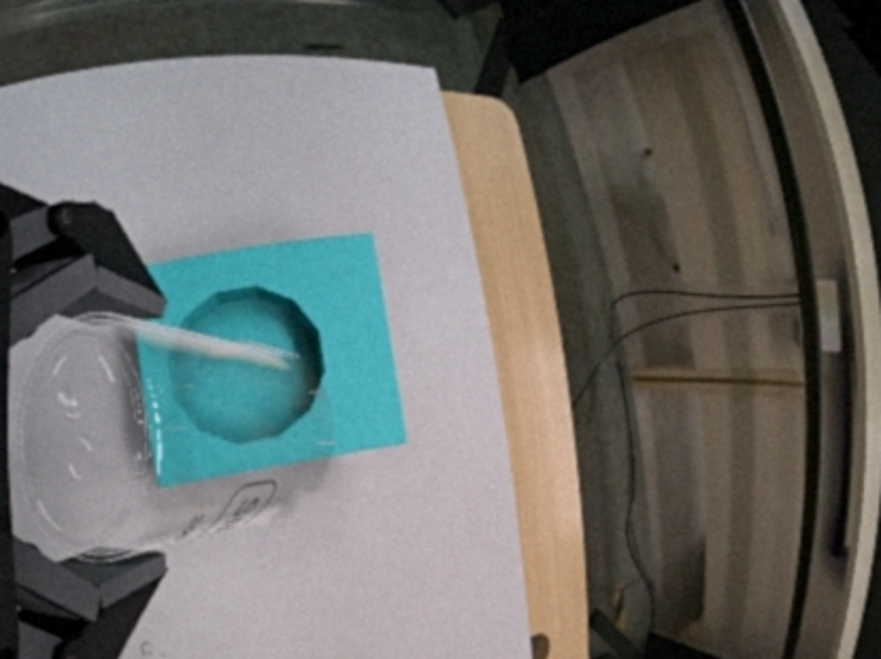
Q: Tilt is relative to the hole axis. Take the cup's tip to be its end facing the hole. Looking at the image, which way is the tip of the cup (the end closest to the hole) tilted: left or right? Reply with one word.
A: right

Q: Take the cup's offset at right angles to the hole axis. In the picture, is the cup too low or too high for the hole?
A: It's too low in the picture.

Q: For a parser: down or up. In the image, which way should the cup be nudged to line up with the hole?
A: up

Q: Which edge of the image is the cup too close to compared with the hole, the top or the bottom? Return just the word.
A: bottom

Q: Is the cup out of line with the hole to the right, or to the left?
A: right

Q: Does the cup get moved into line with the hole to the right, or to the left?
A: left
